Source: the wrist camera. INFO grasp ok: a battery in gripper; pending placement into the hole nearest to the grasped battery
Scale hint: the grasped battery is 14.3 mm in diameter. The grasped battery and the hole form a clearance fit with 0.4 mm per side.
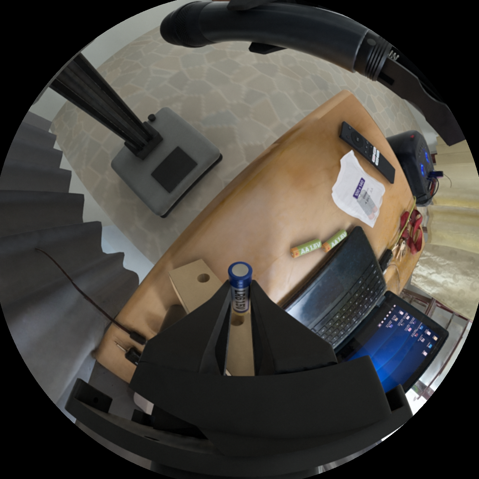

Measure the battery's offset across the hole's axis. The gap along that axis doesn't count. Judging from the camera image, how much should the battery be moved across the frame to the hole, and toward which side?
4.0 mm toward the left

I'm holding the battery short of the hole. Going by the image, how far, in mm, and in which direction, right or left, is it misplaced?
4.0 mm, right

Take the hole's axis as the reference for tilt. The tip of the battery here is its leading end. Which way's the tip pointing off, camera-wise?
Away from the camera.

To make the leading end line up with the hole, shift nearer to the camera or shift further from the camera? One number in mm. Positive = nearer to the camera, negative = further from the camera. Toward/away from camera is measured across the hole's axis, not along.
-2.1

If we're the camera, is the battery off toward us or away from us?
toward us

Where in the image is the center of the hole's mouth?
(236, 318)

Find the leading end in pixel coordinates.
(241, 308)

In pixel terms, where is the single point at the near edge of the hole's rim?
(236, 325)

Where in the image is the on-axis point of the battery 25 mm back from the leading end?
(240, 292)

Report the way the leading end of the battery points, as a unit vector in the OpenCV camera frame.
[0.02, 0.76, 0.65]

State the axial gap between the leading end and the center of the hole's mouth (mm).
19.9

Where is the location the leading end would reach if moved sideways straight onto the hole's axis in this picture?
(236, 306)

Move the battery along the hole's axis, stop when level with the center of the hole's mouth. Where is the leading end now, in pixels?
(240, 320)
